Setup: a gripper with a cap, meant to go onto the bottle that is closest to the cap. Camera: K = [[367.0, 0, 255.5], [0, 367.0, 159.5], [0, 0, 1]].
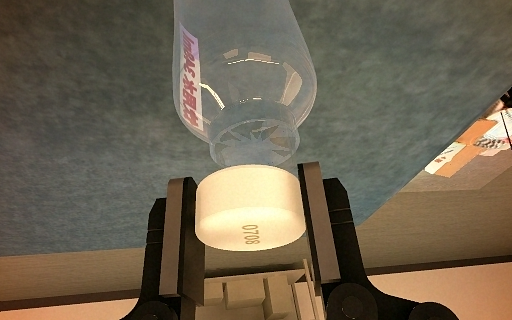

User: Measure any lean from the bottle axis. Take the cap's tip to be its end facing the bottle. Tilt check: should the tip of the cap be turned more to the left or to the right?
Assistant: left
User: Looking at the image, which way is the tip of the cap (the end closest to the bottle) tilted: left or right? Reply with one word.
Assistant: right
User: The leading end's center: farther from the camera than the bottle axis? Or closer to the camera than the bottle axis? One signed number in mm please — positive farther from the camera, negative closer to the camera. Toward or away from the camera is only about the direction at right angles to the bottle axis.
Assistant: -1.8
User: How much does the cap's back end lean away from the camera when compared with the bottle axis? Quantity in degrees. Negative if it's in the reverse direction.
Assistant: 1
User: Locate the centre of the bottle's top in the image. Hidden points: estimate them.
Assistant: (258, 165)
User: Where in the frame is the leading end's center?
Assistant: (248, 189)
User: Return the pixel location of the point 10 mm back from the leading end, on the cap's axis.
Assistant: (250, 216)
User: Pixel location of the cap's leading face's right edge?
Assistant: (300, 184)
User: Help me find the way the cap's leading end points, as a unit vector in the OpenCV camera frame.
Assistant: [-0.06, -0.85, 0.52]
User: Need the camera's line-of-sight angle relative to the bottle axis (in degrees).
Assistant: 58
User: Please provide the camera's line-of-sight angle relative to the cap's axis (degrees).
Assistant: 63
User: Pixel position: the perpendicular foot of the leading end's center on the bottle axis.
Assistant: (262, 189)
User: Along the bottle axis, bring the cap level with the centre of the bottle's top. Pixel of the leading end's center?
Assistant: (245, 164)
